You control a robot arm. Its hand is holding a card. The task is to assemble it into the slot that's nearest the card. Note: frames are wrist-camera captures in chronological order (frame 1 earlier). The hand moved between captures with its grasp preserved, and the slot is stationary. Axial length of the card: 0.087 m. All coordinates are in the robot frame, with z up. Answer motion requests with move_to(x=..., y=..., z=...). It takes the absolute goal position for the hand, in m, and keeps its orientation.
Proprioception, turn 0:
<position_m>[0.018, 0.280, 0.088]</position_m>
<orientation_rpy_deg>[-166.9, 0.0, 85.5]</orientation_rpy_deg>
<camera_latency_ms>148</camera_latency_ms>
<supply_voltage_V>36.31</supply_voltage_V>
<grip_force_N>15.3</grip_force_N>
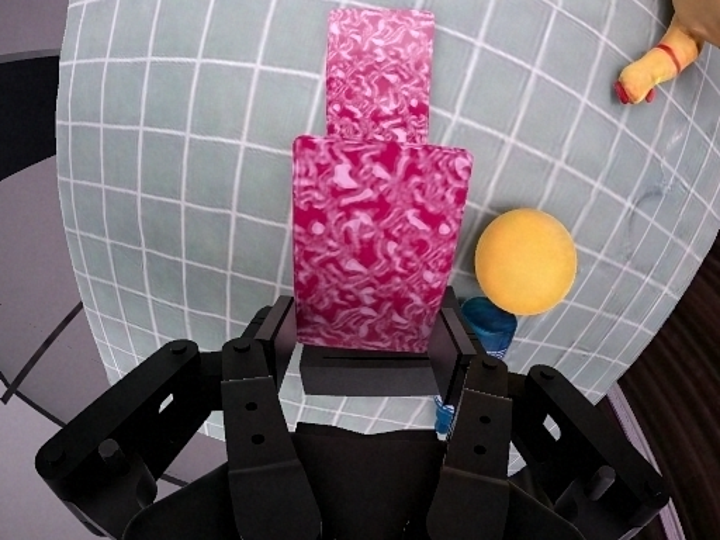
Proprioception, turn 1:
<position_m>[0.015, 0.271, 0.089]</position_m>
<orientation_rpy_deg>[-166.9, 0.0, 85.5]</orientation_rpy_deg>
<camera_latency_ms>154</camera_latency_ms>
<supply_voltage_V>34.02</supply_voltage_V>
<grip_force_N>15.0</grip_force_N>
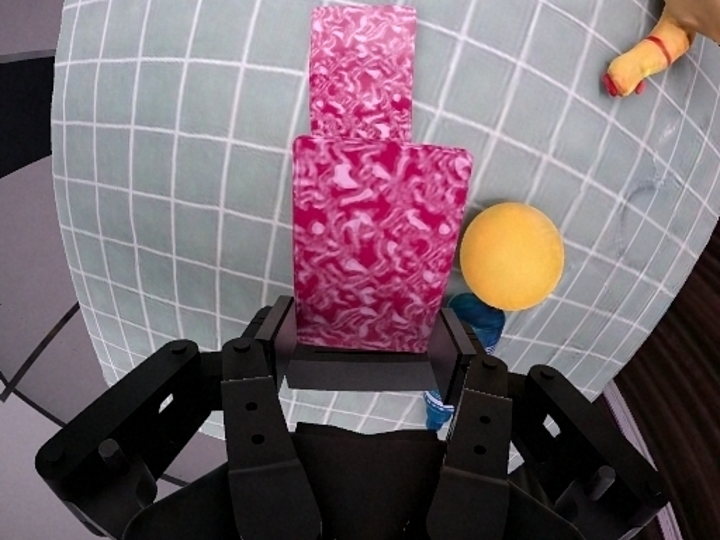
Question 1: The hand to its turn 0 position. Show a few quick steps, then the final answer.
Now at [0.015, 0.271, 0.089]
Move by [0.003, 0.009, -0.001]
x: 0.015 + 0.003 = 0.018
y: 0.271 + 0.009 = 0.280
z: 0.089 - 0.001 = 0.088
Final answer: move_to(x=0.018, y=0.280, z=0.088)
